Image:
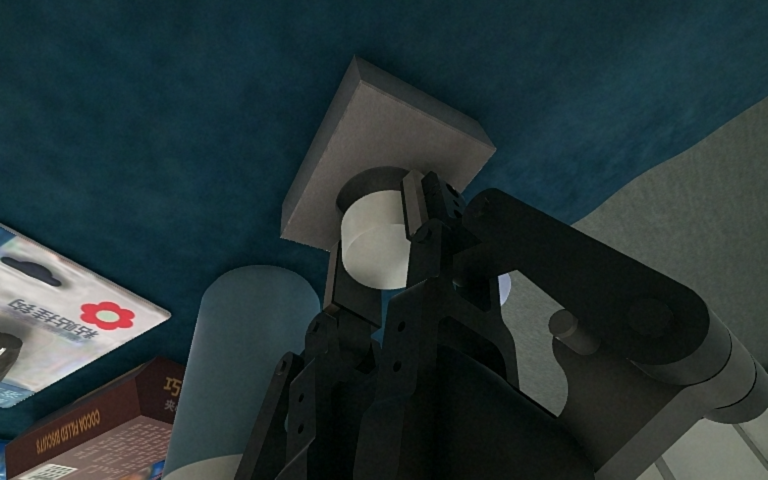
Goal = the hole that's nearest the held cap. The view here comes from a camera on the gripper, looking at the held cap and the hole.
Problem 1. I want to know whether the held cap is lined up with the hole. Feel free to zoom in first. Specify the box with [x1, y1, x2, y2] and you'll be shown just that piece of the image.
[310, 130, 470, 290]
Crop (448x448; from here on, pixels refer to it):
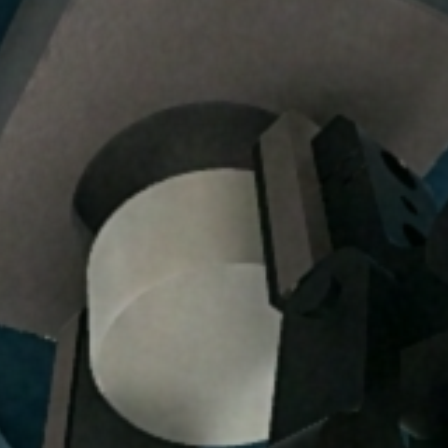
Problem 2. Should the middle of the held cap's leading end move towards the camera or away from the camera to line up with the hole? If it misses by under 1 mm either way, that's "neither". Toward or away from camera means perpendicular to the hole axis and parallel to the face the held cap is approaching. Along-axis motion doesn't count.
Towards
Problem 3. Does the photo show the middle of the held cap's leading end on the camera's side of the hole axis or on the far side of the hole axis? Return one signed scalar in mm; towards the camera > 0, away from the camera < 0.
-2.1
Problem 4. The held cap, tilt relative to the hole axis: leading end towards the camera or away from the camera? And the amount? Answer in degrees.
Away, 1 degree
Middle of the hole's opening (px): (203, 214)
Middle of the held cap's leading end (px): (216, 272)
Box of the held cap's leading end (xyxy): [88, 169, 342, 360]
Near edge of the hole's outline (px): (178, 105)
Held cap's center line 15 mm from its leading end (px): (226, 348)
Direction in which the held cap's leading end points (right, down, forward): [-0.09, -0.69, 0.72]
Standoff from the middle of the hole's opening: 10.6 mm
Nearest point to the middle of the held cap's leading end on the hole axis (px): (213, 261)
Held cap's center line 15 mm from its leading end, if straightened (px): (233, 348)
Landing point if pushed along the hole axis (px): (205, 225)
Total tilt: 3 degrees
